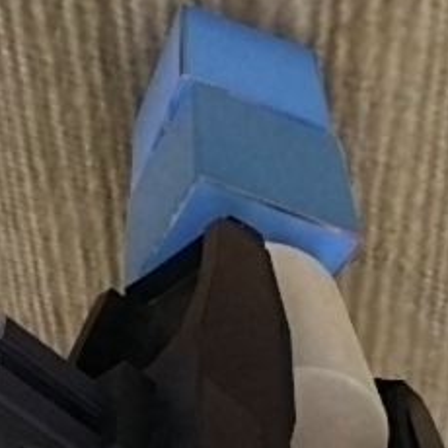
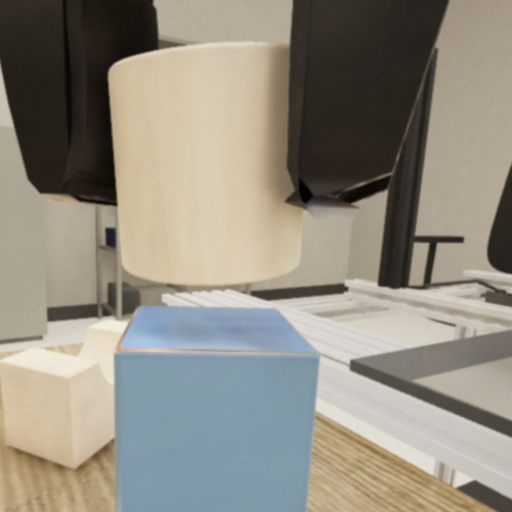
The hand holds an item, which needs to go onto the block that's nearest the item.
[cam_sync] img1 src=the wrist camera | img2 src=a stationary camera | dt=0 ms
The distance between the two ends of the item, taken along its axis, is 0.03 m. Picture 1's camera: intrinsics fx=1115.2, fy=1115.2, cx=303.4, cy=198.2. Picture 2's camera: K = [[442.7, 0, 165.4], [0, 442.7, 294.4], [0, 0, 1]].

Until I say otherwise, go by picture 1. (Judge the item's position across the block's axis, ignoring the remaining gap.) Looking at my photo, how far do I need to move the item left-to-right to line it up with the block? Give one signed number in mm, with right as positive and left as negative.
-0.6 mm
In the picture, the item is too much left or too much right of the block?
Too much right
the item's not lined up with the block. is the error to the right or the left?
to the right
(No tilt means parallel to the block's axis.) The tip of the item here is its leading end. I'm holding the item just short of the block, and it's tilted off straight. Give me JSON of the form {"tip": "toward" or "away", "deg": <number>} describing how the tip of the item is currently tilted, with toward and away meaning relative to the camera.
{"tip": "away", "deg": 5}
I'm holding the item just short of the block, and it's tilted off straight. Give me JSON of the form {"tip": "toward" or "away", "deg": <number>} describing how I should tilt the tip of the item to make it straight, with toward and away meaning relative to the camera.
{"tip": "toward", "deg": 5}
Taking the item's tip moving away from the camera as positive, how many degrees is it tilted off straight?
5°
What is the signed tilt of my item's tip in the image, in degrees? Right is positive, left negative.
-6°
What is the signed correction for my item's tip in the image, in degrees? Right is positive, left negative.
6°
